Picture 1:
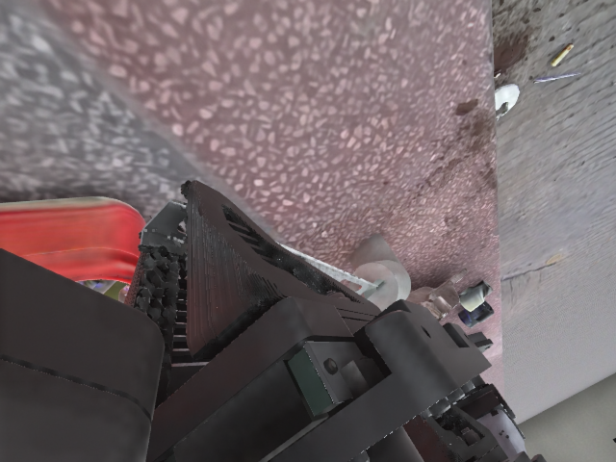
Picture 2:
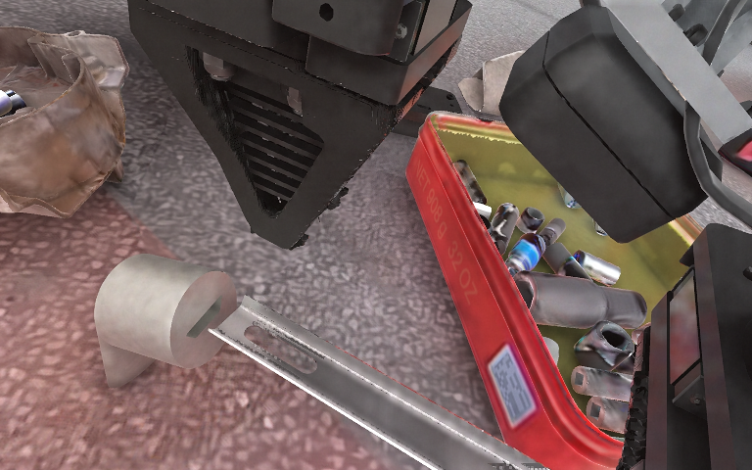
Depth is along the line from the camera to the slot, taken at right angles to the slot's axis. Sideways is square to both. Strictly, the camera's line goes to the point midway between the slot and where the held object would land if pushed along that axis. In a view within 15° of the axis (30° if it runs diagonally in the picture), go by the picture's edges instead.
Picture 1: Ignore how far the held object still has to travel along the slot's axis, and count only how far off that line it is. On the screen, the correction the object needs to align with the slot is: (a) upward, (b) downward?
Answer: (a) upward
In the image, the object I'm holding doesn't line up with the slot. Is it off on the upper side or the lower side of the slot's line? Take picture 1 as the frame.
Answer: lower
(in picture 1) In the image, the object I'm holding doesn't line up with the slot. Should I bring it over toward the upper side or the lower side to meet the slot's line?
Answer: upper
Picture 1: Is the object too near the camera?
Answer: No
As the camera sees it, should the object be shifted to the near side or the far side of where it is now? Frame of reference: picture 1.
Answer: the near side
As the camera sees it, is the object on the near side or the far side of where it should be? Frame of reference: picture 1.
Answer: the far side
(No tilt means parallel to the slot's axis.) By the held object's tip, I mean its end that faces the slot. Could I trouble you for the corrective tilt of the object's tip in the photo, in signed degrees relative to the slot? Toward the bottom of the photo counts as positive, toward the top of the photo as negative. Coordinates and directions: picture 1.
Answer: -14°
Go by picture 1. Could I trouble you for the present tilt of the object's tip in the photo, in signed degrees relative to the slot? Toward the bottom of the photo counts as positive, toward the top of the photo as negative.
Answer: +14°
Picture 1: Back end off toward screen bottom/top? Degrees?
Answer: Toward screen top, 14°
